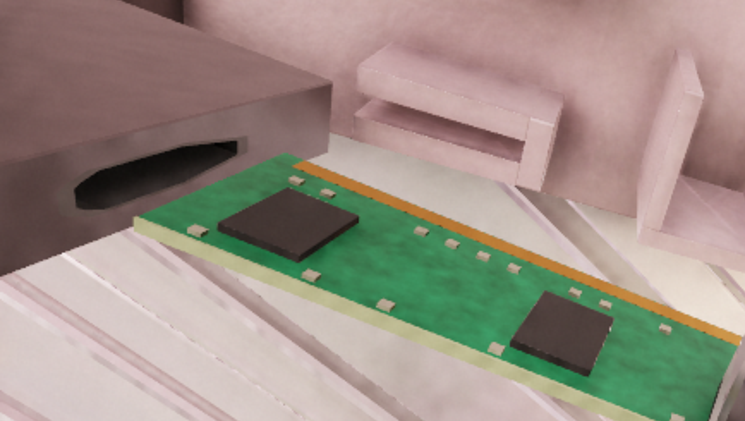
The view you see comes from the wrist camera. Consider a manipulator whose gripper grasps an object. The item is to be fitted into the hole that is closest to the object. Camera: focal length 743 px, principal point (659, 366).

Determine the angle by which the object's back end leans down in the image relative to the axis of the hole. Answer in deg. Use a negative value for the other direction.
1
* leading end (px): (219, 186)
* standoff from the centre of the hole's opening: 18.2 mm
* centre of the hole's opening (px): (166, 170)
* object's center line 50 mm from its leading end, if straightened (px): (627, 345)
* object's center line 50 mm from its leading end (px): (627, 349)
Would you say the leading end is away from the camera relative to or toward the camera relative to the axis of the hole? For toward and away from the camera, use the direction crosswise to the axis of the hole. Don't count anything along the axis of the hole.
toward
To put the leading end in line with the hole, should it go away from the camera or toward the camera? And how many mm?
away, 15.3 mm
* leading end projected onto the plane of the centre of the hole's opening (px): (74, 130)
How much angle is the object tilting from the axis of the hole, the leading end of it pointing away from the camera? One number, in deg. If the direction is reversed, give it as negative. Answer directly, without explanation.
-5
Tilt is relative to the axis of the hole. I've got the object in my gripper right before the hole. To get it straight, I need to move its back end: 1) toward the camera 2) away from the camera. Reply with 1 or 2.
1
